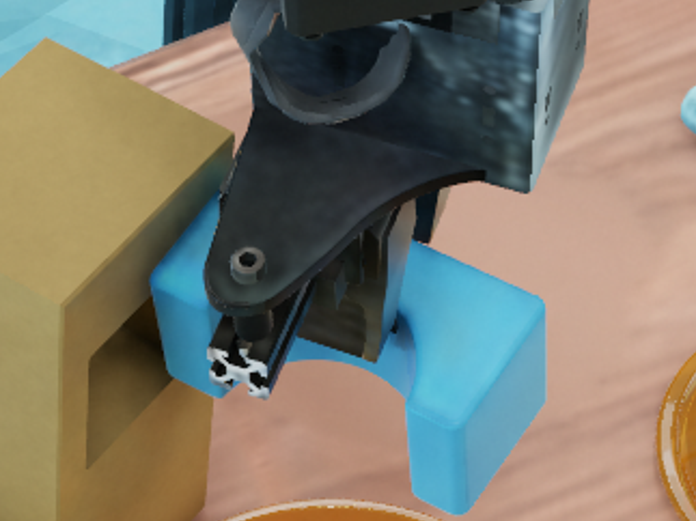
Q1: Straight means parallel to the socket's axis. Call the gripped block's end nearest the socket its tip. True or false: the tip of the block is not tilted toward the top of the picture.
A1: True
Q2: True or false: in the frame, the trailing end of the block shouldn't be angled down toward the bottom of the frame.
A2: False
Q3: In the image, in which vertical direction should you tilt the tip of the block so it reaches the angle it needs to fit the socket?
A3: Up
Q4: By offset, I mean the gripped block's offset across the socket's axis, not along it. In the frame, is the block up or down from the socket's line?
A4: It's up from the line in the frame.
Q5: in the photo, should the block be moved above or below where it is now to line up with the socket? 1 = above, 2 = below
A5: 2
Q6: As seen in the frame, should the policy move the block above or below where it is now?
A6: Below
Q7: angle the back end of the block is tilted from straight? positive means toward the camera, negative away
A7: +2.8°
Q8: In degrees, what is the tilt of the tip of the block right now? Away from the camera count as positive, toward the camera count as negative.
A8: +2.8°
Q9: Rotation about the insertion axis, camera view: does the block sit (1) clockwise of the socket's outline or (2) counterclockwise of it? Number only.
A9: 2
